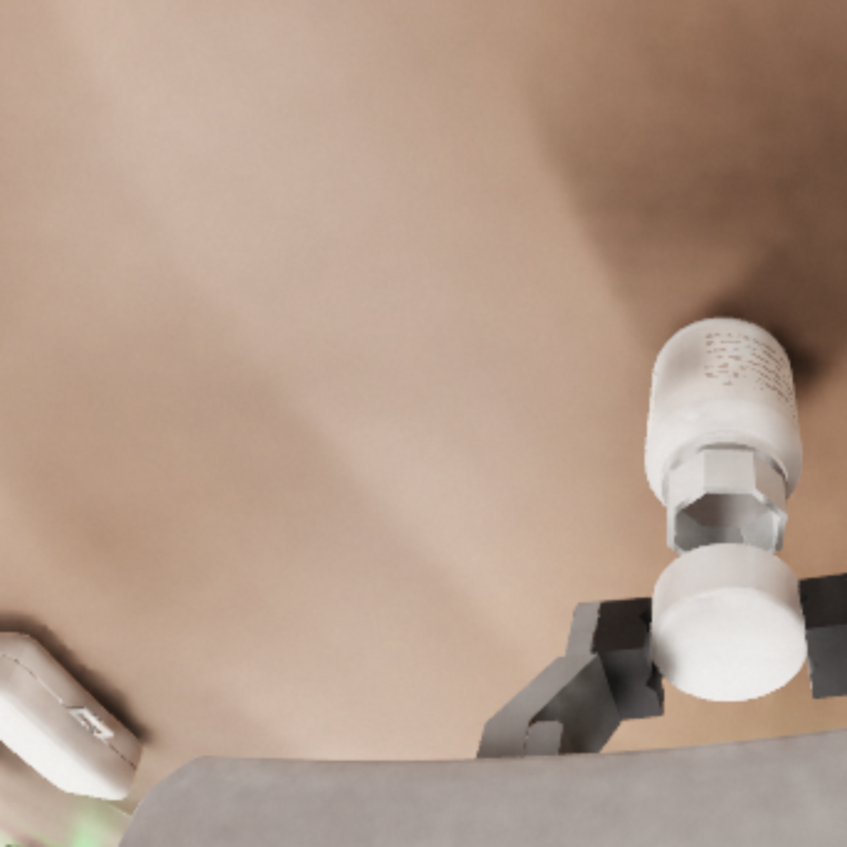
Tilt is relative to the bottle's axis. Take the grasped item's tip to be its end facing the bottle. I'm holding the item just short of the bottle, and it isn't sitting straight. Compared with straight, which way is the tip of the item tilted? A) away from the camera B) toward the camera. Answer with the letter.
A

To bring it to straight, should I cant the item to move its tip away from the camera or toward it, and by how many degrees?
Tip toward the camera, 9.6°

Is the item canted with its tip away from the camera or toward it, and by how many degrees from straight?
Tip away from the camera, 9.6°

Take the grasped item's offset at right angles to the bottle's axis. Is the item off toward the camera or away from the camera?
away from the camera

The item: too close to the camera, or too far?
Too far
